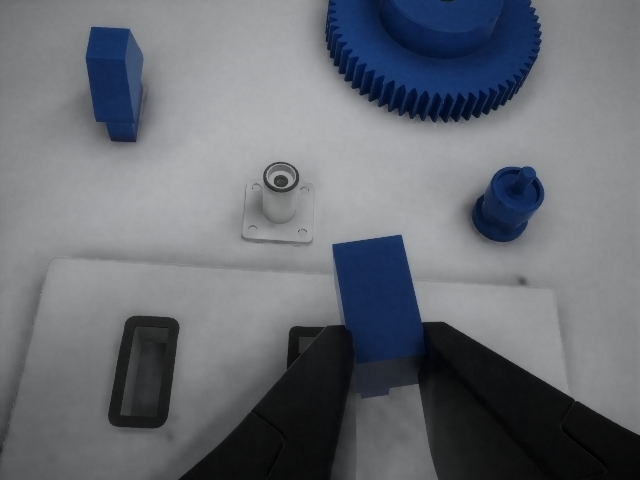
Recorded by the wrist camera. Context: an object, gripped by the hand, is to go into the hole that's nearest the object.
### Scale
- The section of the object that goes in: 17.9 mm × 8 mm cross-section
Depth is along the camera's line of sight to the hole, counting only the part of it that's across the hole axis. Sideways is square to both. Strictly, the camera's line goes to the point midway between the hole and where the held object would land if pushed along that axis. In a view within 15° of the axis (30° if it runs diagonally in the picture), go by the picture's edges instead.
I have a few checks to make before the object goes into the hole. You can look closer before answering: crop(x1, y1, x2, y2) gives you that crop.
crop(230, 200, 480, 450)
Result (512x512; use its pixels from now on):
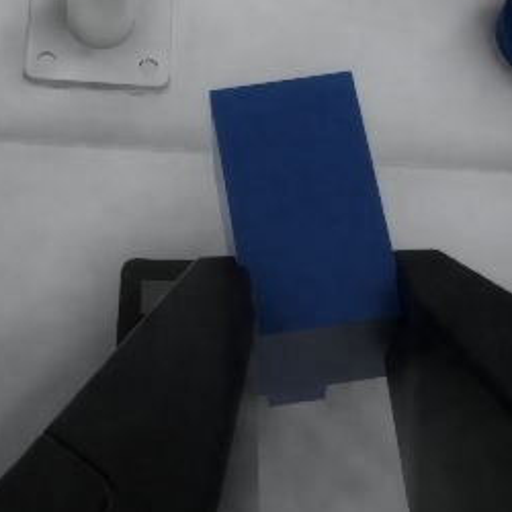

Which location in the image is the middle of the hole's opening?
(184, 365)

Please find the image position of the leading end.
(293, 310)

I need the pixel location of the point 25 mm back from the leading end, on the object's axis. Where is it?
(303, 208)

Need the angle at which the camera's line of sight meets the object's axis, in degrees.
19°

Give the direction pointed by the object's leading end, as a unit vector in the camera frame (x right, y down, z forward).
[0.04, 0.47, 0.88]

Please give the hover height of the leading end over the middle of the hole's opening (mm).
13.3 mm

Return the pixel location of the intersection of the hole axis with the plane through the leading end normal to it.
(197, 325)

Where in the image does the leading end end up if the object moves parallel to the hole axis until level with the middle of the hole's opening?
(273, 350)

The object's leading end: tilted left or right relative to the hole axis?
right

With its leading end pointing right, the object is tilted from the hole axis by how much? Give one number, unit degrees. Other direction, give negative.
7

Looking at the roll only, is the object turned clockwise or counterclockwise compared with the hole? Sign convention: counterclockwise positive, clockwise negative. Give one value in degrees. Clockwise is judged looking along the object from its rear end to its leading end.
8

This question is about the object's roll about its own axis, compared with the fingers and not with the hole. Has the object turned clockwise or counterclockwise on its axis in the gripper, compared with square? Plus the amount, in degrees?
counterclockwise, 6°

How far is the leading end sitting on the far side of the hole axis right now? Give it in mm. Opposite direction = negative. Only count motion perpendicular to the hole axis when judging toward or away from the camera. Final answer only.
5.2
